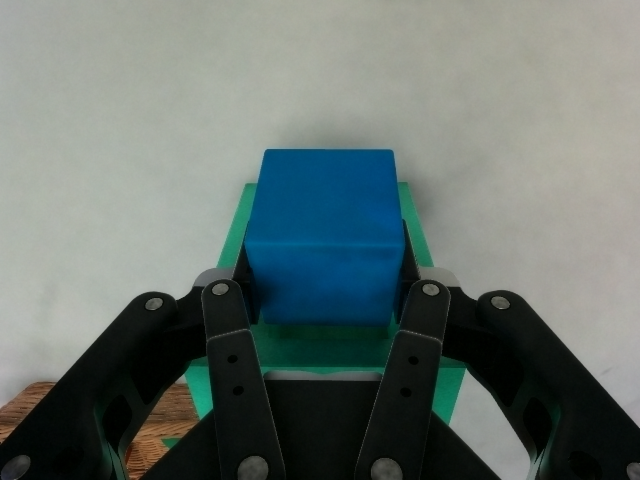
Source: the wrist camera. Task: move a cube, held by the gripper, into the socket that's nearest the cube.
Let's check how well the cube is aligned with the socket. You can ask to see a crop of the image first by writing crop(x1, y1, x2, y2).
crop(190, 80, 480, 370)
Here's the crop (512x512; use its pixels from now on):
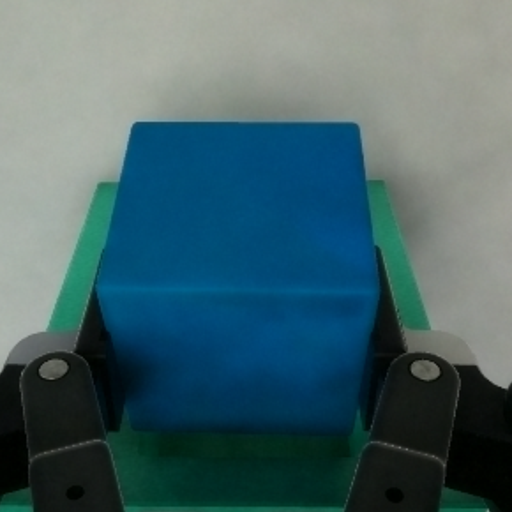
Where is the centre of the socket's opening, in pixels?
(253, 375)
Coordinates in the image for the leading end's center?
(244, 347)
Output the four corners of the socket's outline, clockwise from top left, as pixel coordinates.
(159, 310), (347, 310), (373, 457), (136, 456)
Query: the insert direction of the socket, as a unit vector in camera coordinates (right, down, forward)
[0.02, 0.81, 0.59]
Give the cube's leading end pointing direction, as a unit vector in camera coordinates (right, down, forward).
[0.03, 0.67, 0.74]
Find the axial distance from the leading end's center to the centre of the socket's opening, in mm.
9 mm
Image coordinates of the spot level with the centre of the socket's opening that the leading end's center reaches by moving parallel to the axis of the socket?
(244, 375)
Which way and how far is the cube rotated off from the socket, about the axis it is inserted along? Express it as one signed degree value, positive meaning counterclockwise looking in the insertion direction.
-1.6°
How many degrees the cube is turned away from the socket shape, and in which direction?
1.6° clockwise
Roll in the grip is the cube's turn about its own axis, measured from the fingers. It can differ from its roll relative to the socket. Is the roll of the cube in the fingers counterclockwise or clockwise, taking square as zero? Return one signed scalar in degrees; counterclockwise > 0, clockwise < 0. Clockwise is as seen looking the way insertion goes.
-1.3
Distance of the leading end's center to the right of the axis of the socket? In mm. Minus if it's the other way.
-2
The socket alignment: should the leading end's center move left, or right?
Right
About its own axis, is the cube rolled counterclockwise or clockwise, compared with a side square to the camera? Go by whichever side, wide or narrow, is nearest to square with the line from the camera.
Clockwise
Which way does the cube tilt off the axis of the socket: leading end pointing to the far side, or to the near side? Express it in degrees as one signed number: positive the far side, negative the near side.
+11.9
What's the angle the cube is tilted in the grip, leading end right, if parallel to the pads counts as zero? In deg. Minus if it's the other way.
0.0
